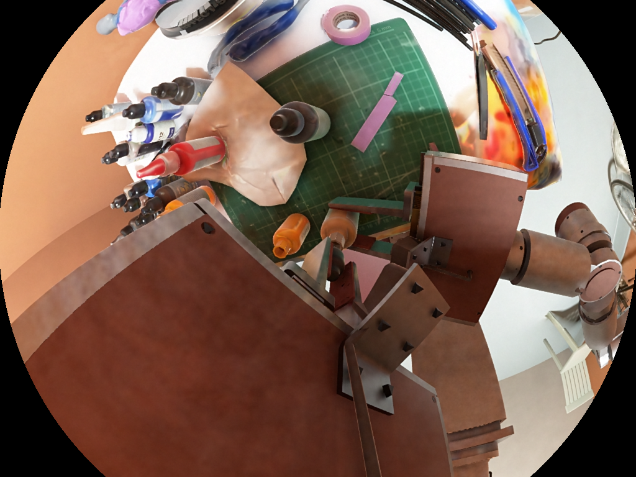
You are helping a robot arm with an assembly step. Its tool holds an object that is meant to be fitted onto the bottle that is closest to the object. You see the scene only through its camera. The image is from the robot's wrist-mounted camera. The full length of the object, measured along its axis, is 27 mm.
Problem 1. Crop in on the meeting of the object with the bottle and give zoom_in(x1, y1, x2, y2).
zoom_in(280, 210, 380, 310)
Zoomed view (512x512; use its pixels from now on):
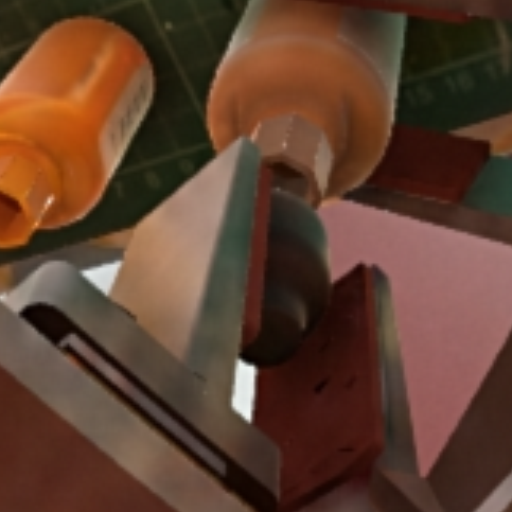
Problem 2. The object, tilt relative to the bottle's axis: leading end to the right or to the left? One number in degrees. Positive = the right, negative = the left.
-7
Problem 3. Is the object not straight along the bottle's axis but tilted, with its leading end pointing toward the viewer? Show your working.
Leading end at (263, 245)
20 mm back along its center line: (264, 310)
If it were straight, that would be at (240, 326)
The difference has a component of 19.6 px toward the viewer
At about 5.75 px/mm, that's 19.6 / 5.75 = 3.4 mm
Its back end leans asin(3.4 / 20) = 10° that way, so its leading end points away from the viewer
Final answer: No
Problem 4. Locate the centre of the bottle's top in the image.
(277, 193)
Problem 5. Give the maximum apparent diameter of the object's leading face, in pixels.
128
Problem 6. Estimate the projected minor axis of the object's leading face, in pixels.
115
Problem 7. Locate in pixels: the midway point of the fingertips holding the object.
(263, 256)
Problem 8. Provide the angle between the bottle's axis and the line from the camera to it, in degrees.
32
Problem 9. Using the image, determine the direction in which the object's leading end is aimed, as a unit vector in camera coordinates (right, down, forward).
[0.05, -0.36, 0.93]
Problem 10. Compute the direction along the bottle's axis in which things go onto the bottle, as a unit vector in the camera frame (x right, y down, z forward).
[0.21, -0.48, 0.85]
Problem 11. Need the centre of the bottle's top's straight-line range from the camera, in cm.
18.3 cm
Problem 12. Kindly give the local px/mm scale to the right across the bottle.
6.2
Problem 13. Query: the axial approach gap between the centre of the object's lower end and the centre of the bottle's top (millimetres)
15.8
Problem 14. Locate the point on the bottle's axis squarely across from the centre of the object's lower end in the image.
(262, 247)
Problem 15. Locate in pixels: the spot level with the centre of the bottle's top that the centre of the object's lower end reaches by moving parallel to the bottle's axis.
(278, 191)
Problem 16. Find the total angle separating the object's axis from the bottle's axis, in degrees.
12
